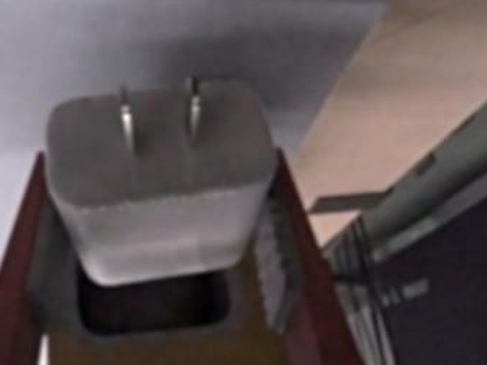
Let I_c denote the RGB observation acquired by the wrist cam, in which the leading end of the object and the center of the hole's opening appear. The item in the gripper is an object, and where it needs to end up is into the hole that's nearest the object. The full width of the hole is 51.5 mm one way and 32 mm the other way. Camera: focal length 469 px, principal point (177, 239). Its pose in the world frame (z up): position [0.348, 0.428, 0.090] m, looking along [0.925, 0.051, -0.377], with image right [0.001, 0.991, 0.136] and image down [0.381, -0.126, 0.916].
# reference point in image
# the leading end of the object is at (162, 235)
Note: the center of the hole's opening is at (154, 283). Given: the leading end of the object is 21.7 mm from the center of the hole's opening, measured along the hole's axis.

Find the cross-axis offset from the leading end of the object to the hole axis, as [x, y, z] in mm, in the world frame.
[-0.1, -0.4, 8.3]
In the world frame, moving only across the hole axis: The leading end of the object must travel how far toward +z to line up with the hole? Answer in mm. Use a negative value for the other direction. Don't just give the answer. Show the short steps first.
Move to the right ≈ 3.5 mm, along [0.16, 0.87, 0.46]
Move further from the camera ≈ -7.5 mm, along [0.09, 0.46, -0.89]
z: 3.5 × 0.46 + -7.5 × -0.89 = 8.3 mm
So: 8.3
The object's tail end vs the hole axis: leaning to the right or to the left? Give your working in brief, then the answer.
Leading end at (162, 235)
50 mm back along its center line: (159, 134)
If it were straight, that would be at (199, 137)
The difference has a component of 38.2 px to the left
At about 4.86 px/mm, that's 38.2 / 4.86 = 7.9 mm
Its tail end leans asin(7.9 / 50) = 9° that way, so its leading end points to the right
So: Left
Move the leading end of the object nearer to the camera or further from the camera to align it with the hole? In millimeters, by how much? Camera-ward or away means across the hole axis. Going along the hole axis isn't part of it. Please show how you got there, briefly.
Leading end at (162, 235), hole at (154, 283)
Gap along the axis ≈ 21.7 mm
Pushed straight in, it lands at (152, 260)
Its miss has a component of 20.7 px further from the camera
Scale that way ≈ 2.75 px/mm
Offset = 20.7 / 2.75 = 7.5 mm
So: Nearer, 7.5 mm
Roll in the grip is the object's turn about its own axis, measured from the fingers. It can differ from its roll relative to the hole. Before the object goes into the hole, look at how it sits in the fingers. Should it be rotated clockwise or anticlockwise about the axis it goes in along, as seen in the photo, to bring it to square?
It should be rotated clockwise.
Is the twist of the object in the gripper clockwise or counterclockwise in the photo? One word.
counterclockwise
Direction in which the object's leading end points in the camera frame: [-0.02, 0.41, 0.91]
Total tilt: 10°
